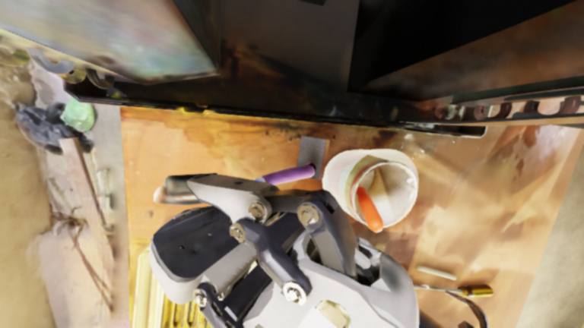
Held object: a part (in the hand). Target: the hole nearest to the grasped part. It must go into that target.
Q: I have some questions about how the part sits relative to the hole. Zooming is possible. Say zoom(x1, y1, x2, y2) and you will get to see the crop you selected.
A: zoom(240, 110, 340, 210)
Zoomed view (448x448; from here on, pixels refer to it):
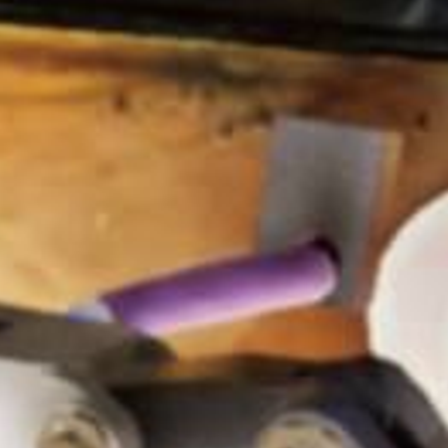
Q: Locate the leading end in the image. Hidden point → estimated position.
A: (314, 273)
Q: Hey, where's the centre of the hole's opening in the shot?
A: (314, 261)
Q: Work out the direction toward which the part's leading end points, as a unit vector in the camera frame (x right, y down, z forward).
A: [0.67, -0.08, 0.73]
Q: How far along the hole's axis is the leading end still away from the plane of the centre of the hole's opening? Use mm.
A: Can't tell exactly when looking along the axis: about 0 to 18 mm. A side view would settle it.
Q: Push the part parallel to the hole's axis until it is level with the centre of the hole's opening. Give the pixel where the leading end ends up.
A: (316, 272)
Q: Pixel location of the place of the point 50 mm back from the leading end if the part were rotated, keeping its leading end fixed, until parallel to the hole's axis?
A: (249, 295)
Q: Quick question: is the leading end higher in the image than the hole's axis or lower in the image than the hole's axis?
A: lower
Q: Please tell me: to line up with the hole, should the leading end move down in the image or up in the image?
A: up
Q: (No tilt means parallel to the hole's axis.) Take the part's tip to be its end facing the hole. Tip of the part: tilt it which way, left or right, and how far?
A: 23.3° to the left
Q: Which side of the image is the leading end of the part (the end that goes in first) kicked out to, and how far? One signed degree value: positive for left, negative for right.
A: -23.3°
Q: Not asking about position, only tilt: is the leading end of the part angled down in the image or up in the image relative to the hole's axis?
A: up
